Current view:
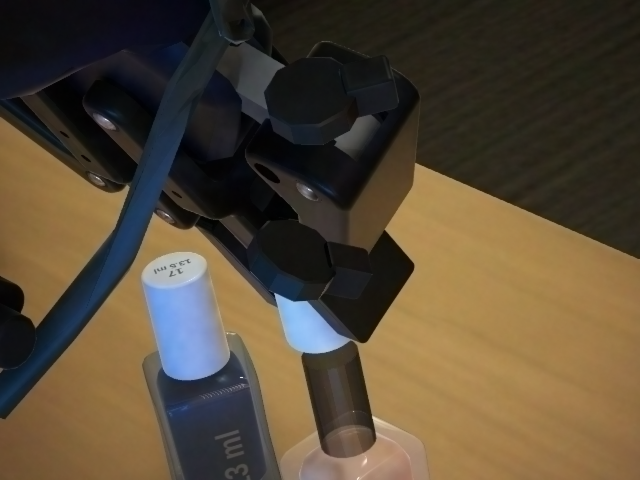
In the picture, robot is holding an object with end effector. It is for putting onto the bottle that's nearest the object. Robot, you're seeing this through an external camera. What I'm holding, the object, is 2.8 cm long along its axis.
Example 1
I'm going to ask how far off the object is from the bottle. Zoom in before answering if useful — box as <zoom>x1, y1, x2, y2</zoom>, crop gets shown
<zoom>260, 280, 380, 400</zoom>
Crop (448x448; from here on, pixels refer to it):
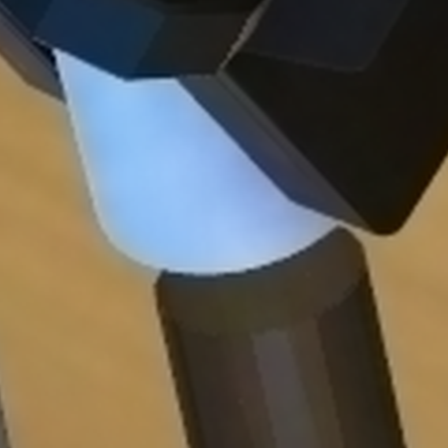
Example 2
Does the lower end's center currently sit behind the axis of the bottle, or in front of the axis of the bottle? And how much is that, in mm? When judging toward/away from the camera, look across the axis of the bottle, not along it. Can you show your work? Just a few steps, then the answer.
Lower end at (234, 182), bottle at (259, 273)
Gap along the axis ≈ 7.1 mm
Pushed straight on, it lands at (255, 277)
Its miss has a component of 3.4 px toward the viewer
Scale that way ≈ 8.87 px/mm
Offset = 3.4 / 8.87 = 0.4 mm
Answer: In front, 0.4 mm
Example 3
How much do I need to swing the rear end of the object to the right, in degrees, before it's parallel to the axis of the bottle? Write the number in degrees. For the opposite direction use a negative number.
2
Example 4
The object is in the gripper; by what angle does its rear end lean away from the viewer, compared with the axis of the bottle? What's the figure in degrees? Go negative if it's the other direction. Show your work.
Lower end at (234, 182)
10 mm back along its center line: (201, 56)
If it were straight, that would be at (204, 44)
The difference has a component of 10.1 px toward the viewer
At about 8.66 px/mm, that's 10.1 / 8.66 = 1.2 mm
Its rear end leans asin(1.2 / 10) = 7° that way, so its lower end points away from the viewer
Answer: -7
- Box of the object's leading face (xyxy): [96, 90, 373, 276]
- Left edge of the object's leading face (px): (97, 216)
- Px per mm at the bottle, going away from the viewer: 8.9
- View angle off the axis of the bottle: 57°
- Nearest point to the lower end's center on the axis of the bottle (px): (238, 178)
